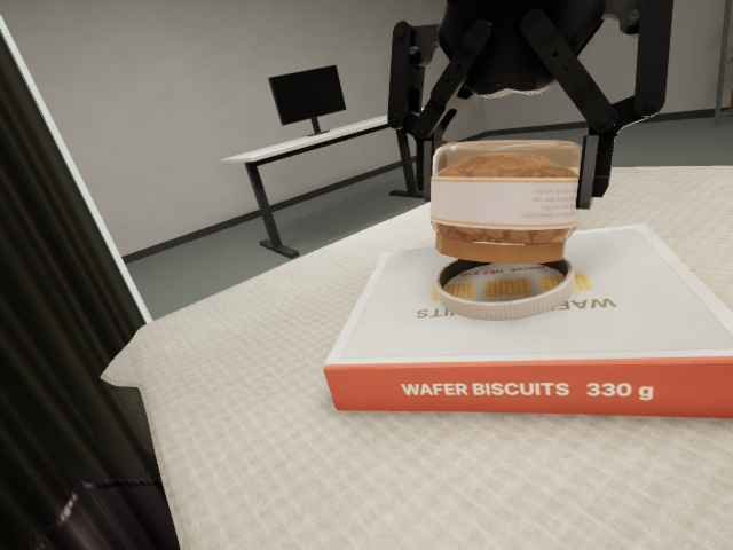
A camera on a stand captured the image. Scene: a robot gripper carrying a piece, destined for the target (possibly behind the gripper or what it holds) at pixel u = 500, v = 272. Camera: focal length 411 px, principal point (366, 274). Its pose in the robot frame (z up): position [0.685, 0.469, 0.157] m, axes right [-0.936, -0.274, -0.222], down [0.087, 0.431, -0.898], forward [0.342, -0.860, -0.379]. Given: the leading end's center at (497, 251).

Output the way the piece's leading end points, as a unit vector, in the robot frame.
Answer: [0.17, 0.21, -0.96]
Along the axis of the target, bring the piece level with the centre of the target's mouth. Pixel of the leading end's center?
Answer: (499, 271)
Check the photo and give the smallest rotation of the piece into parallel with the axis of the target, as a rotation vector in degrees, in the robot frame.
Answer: [-12, 10, 0]
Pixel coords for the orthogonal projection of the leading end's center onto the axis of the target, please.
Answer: (498, 251)
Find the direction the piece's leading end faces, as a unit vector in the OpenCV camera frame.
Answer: [0.00, 0.97, 0.24]
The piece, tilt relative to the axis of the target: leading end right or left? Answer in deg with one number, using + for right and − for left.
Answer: -10
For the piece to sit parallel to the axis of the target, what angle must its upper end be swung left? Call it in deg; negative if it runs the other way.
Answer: 10
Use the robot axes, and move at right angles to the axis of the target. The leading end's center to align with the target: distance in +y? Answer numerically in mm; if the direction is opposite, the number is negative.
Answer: 0.9
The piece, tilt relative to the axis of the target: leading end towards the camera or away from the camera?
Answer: Towards
